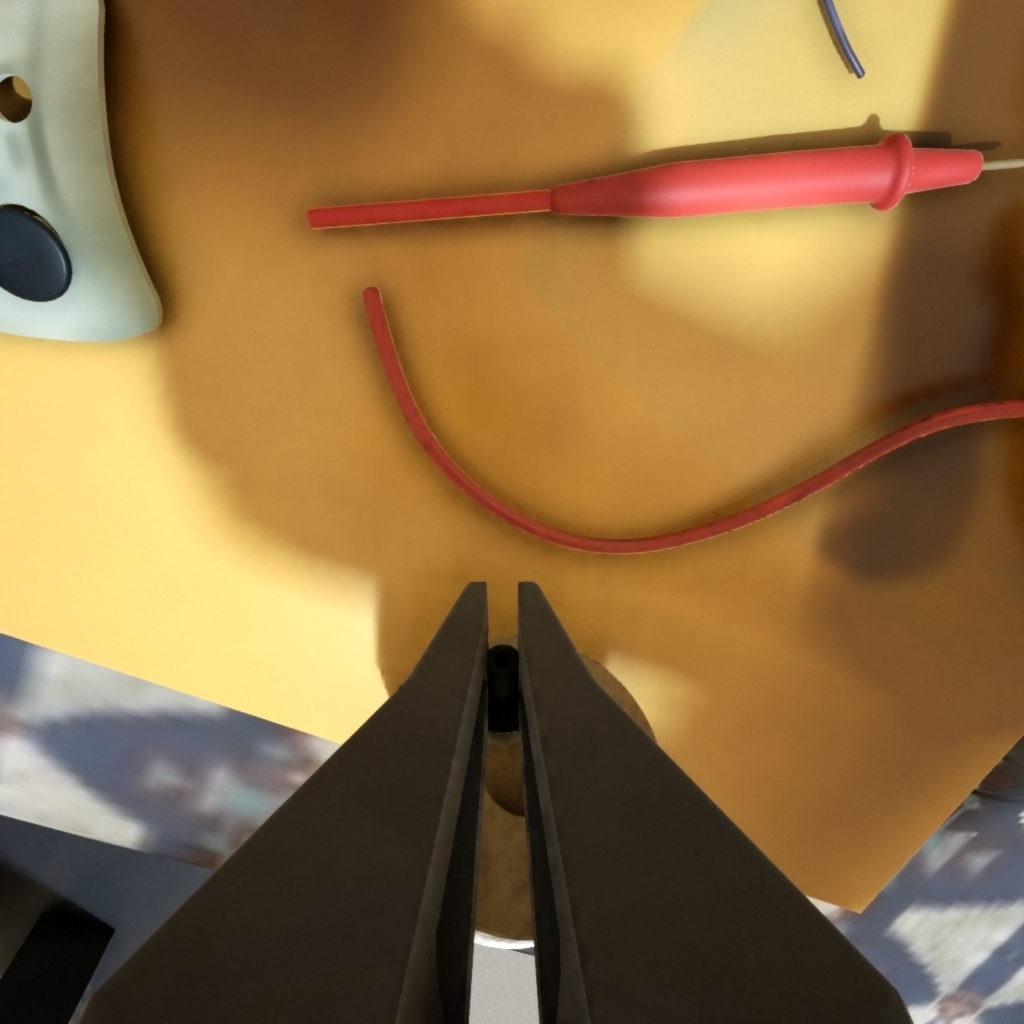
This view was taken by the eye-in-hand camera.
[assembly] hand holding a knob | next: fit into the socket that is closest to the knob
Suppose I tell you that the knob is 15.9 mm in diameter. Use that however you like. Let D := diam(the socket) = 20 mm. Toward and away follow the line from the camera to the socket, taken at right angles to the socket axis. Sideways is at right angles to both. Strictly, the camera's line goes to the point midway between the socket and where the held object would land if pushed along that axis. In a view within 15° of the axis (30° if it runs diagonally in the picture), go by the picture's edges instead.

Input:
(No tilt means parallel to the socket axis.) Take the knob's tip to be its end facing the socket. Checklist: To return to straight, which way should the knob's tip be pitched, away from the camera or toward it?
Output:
The tip should be pitched 2° away from the camera.
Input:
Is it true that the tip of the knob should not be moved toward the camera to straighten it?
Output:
Yes
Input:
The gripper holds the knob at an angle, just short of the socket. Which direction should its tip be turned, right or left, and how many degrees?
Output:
Left, 12 degrees
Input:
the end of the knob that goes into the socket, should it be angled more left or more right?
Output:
left
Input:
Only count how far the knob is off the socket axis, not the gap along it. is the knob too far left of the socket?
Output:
yes
